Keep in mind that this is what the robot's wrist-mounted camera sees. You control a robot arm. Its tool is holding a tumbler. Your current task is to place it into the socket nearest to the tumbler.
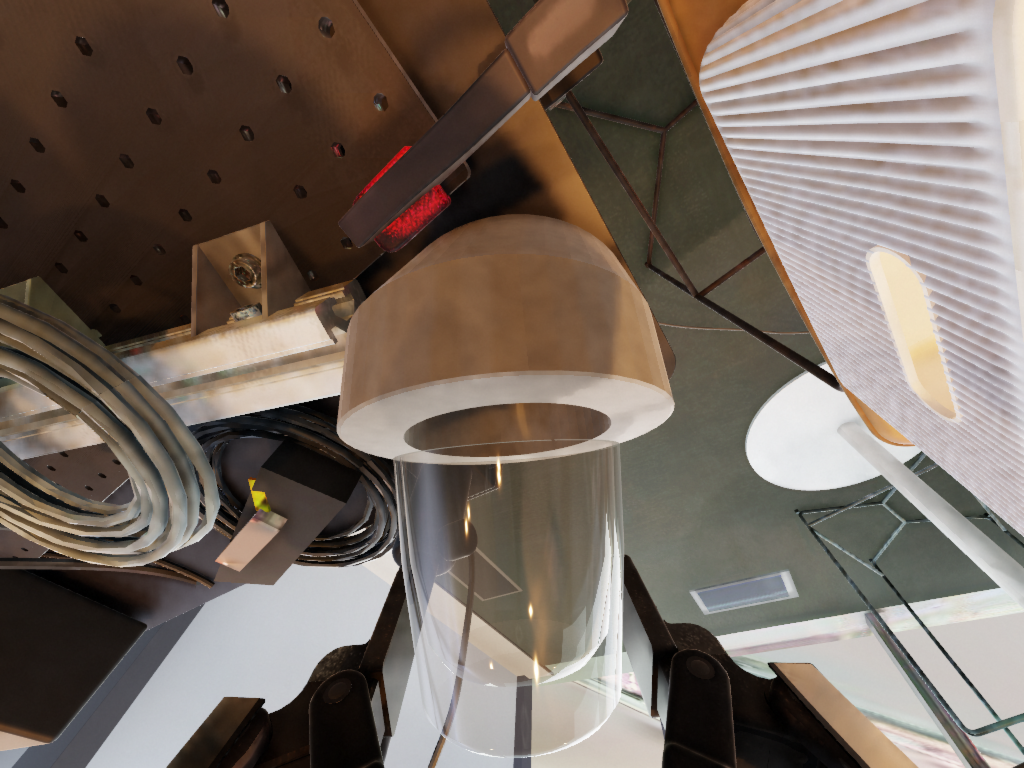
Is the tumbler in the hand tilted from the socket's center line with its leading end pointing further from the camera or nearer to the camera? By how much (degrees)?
nearer, 7°

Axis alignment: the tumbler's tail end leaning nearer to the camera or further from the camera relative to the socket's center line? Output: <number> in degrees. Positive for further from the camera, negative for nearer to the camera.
7

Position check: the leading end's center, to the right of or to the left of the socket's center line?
left

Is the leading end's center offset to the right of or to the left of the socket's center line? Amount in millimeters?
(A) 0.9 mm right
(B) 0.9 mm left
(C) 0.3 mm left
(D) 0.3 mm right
B

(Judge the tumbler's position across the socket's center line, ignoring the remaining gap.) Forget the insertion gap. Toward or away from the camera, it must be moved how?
Away from the camera

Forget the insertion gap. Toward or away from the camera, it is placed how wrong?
Too much toward the camera
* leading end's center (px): (507, 453)
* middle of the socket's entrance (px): (508, 436)
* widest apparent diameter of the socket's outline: 208 px
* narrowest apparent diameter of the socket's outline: 52 px
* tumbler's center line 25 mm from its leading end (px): (512, 529)
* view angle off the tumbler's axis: 86°
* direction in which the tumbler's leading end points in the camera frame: [-0.07, -0.96, 0.26]
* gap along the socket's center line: 9.5 mm
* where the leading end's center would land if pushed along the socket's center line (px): (505, 427)
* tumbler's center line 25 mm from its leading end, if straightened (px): (512, 529)
